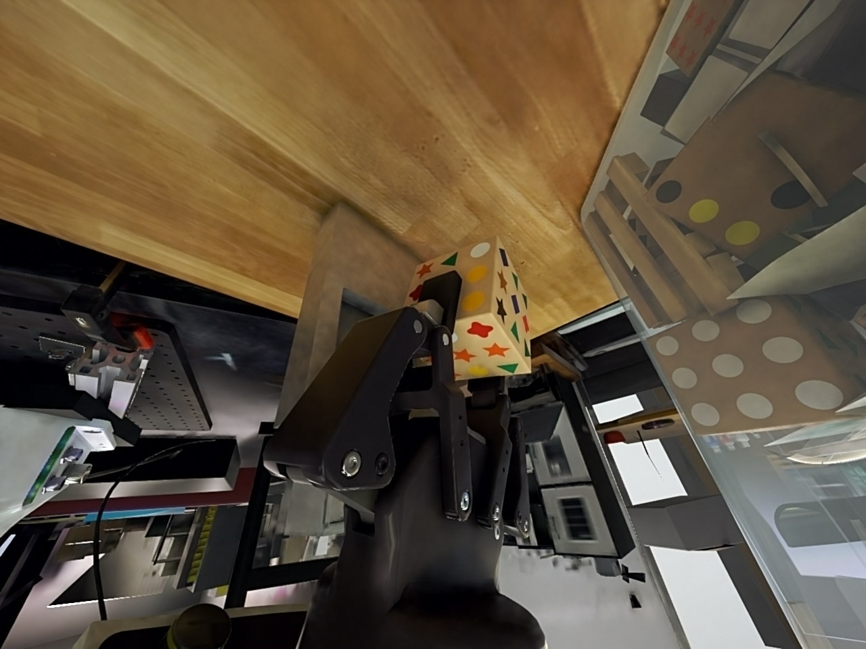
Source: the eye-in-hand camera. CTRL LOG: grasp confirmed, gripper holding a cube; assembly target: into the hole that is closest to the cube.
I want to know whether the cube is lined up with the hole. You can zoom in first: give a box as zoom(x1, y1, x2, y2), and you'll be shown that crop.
zoom(300, 190, 570, 460)
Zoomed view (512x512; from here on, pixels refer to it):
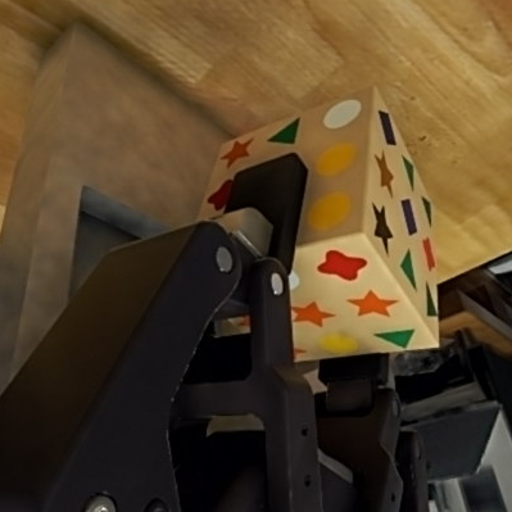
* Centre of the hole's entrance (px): [155, 295]
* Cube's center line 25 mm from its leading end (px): [310, 240]
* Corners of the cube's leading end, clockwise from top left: [219, 144], [296, 241], [274, 364], [174, 276]
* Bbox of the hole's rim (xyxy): [58, 183, 226, 403]
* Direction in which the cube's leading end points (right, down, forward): [-0.83, 0.19, 0.53]
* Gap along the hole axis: 22.4 mm
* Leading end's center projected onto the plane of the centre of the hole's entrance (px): [203, 280]

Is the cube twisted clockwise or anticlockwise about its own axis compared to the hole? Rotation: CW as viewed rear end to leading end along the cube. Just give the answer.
Clockwise

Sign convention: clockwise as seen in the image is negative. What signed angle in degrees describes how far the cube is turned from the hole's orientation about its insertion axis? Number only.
-12

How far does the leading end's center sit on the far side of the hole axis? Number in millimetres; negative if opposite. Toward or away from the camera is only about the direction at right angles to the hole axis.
26.0

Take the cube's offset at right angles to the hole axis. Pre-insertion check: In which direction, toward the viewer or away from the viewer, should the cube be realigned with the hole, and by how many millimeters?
Toward the viewer, 26.0 mm

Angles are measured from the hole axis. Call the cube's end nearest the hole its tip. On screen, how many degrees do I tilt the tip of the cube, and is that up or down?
14°, down
